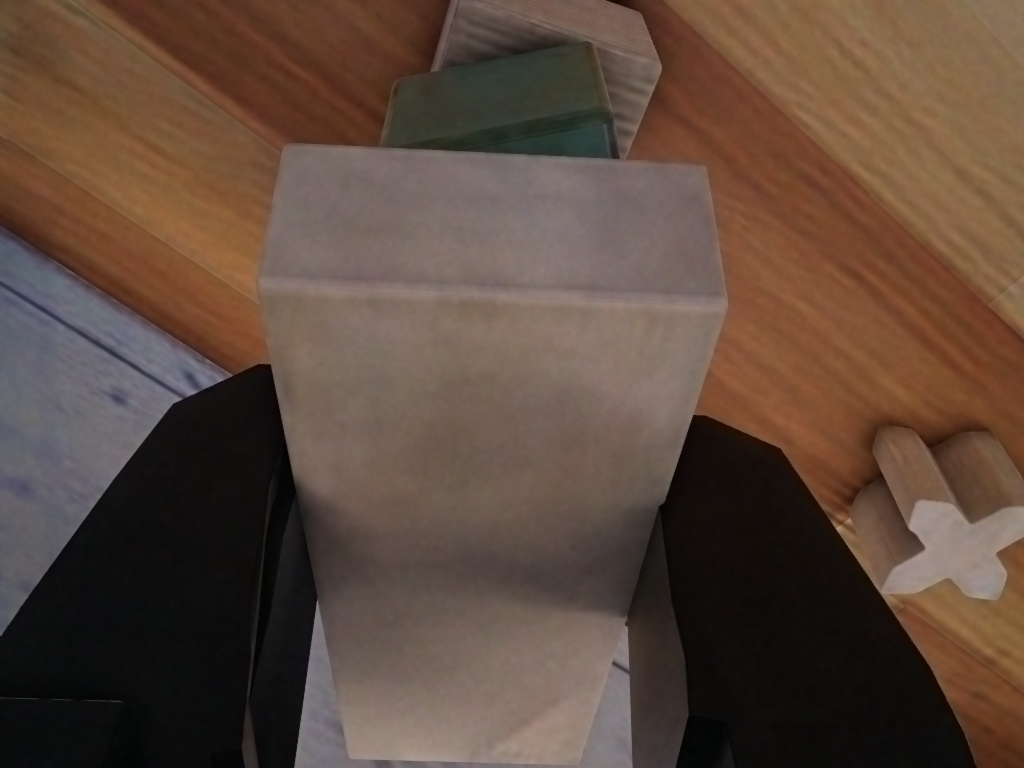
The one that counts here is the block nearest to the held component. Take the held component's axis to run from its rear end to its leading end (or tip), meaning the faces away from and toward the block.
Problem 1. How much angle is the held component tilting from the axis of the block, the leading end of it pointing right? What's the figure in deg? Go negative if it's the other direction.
1

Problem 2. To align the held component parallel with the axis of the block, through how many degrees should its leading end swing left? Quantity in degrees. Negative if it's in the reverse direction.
1

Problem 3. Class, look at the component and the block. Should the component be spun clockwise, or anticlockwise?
anticlockwise

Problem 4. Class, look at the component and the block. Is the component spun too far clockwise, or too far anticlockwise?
clockwise

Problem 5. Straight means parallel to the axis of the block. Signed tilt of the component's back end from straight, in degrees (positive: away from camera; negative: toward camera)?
+19°

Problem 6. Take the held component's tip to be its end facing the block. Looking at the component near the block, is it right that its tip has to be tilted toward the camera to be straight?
No

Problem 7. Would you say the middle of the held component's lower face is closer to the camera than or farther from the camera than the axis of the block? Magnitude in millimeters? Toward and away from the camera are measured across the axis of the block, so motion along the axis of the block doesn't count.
farther, 10.0 mm

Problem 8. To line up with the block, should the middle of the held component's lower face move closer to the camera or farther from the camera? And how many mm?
closer, 10.0 mm

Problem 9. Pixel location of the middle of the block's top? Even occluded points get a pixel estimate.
(515, 245)

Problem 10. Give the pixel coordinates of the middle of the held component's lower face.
(477, 487)

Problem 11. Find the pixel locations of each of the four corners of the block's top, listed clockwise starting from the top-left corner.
(369, 155), (614, 106), (648, 326), (430, 365)

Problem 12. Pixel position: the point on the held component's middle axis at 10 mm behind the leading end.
(474, 575)

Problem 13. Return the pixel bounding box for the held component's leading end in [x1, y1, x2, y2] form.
[283, 137, 707, 664]

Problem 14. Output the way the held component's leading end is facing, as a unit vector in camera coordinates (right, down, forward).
[0.01, -0.80, 0.60]

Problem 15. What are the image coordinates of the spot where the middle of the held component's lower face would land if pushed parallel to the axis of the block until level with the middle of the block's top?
(482, 314)

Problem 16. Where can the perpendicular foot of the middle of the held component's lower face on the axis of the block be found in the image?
(520, 407)
